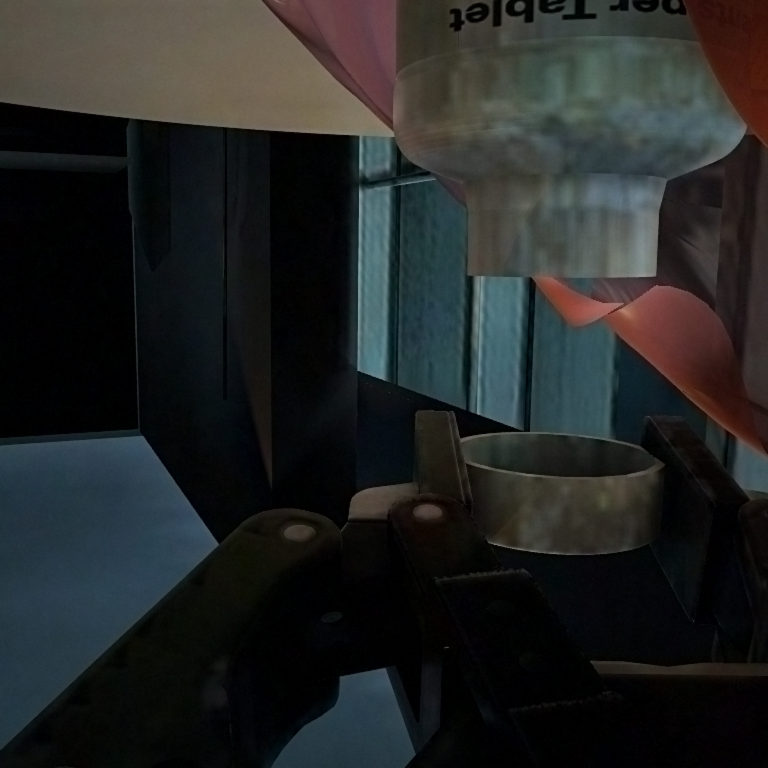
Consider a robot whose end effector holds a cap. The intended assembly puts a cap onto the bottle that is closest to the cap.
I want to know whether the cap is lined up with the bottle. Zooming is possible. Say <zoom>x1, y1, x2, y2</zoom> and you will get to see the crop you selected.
<zoom>380, 160, 740, 520</zoom>
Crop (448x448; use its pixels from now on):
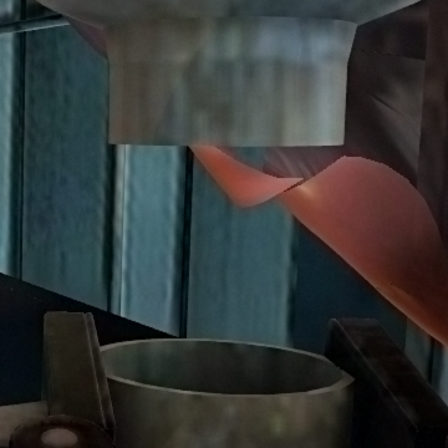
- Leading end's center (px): [215, 364]
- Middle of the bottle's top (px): [224, 143]
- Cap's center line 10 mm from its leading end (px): [212, 430]
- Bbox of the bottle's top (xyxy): [110, 141, 342, 146]
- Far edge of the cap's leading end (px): [216, 339]
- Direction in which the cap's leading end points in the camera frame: [0.02, -0.99, -0.14]
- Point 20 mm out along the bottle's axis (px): [219, 290]
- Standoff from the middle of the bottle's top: 32.5 mm
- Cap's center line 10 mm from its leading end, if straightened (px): [214, 430]
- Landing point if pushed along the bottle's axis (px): [222, 142]
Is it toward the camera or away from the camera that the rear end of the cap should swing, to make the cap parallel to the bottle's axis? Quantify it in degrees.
Away, 0.5°
